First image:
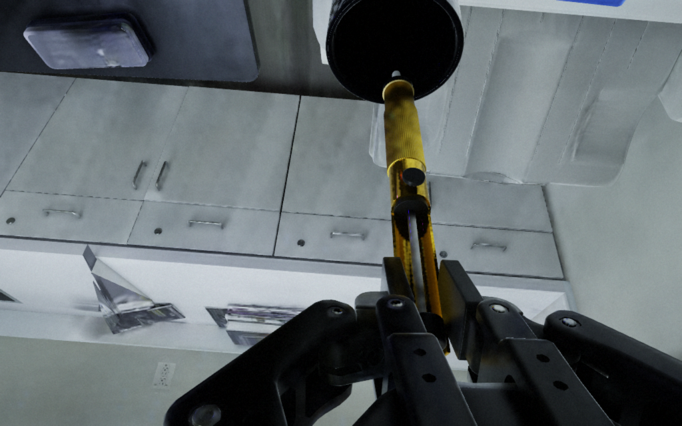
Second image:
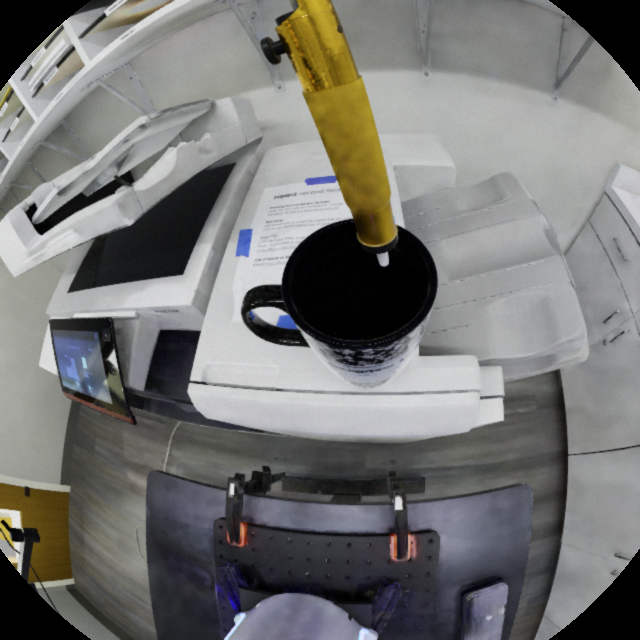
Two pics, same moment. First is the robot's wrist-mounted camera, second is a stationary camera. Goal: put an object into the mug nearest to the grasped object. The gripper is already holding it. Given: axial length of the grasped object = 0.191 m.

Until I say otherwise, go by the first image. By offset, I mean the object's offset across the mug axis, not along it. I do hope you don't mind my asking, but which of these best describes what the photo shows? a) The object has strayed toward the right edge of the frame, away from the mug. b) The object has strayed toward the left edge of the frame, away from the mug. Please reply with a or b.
a
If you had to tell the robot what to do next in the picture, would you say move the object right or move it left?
I'd say move it left.
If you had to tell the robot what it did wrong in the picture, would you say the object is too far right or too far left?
I'd say it's too far right.
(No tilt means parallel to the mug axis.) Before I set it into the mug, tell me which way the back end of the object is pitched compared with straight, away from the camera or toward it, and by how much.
Toward the camera by 8°
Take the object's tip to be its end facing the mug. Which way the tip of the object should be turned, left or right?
It should be turned to the right.
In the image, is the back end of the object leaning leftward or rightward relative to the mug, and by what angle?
Rightward, 3°
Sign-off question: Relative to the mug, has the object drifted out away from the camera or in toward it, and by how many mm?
Out away from the camera, 15 mm
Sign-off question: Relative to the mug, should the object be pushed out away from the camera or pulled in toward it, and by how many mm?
In toward the camera, 15 mm
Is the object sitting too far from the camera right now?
Yes
